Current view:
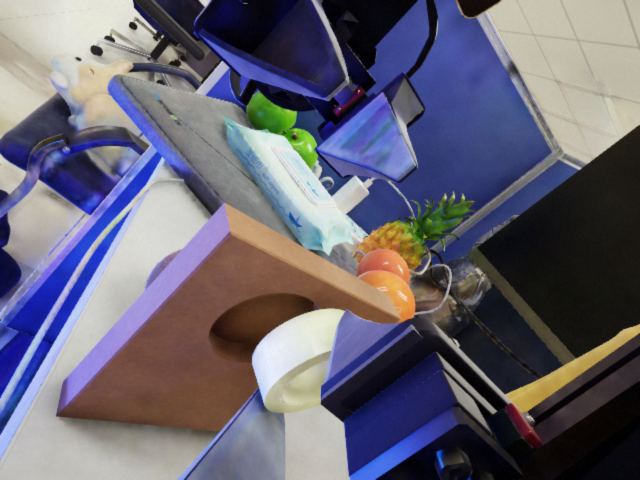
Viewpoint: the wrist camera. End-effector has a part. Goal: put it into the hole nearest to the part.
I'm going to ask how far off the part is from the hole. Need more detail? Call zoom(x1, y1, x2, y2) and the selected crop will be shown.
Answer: zoom(160, 200, 420, 460)
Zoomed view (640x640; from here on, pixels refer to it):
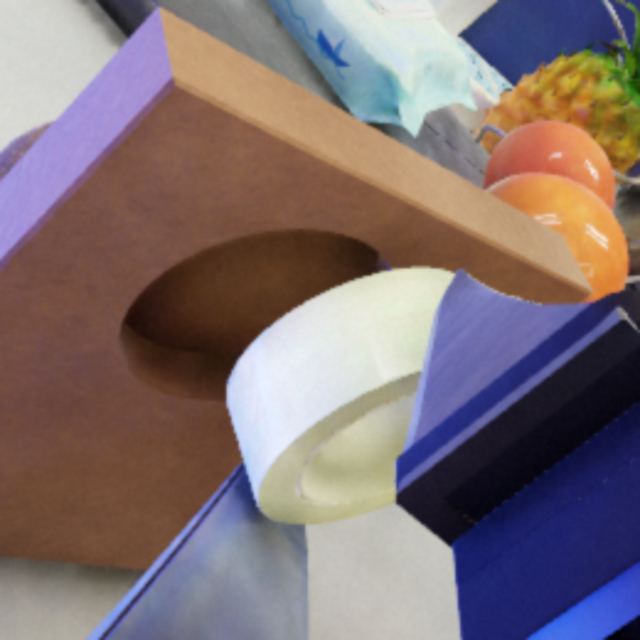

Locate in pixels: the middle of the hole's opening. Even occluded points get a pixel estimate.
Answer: (263, 321)

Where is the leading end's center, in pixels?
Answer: (356, 352)

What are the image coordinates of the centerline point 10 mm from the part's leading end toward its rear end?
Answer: (379, 403)

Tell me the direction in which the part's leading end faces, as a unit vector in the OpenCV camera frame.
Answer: [-0.39, -0.66, 0.64]

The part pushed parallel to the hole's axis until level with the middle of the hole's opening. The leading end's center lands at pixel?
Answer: (338, 295)

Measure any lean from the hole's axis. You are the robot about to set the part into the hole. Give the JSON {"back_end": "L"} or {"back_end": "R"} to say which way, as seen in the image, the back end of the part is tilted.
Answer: {"back_end": "R"}

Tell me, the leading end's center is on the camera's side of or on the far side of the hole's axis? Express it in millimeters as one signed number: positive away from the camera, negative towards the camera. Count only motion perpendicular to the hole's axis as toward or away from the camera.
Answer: -0.8

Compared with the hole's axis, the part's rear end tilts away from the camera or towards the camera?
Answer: Away

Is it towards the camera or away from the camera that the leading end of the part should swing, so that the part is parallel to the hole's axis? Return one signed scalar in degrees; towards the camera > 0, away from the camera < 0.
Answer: -4
